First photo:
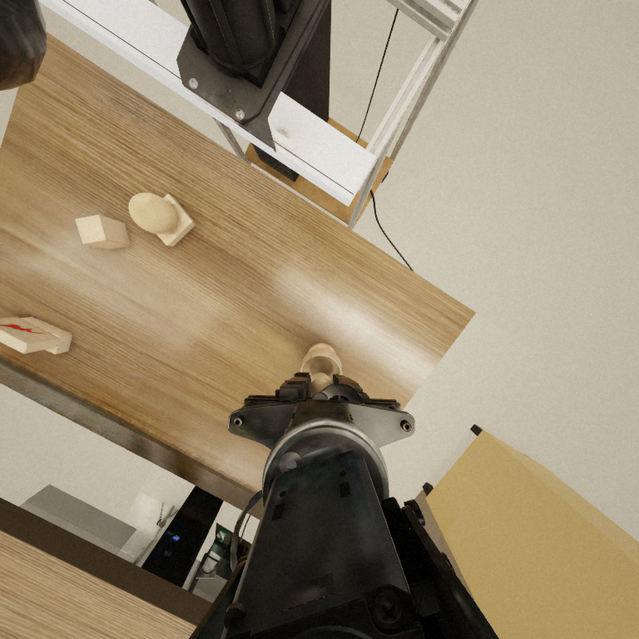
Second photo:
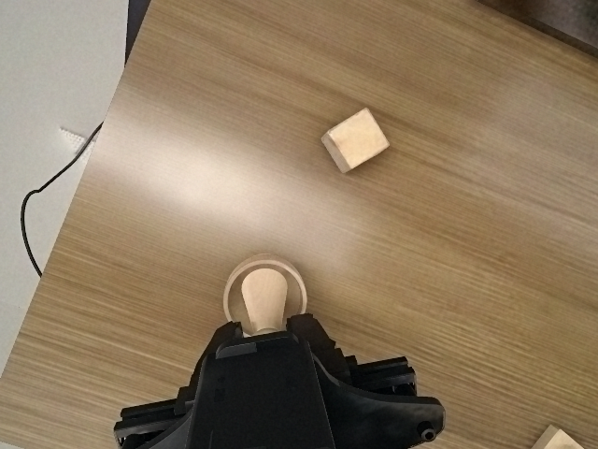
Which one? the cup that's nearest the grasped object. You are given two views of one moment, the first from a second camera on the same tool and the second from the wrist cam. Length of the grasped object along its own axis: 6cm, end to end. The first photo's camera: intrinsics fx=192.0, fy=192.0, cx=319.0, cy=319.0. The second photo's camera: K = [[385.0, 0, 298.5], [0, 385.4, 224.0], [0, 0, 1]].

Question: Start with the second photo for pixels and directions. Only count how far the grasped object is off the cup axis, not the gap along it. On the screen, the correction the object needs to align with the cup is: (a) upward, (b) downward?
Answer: (b) downward
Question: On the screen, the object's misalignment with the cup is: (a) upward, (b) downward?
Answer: (a) upward
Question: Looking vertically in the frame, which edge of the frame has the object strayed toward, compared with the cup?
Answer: The top edge
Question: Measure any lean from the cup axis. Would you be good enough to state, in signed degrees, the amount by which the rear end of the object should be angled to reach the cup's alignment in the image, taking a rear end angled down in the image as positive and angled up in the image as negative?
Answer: -23°
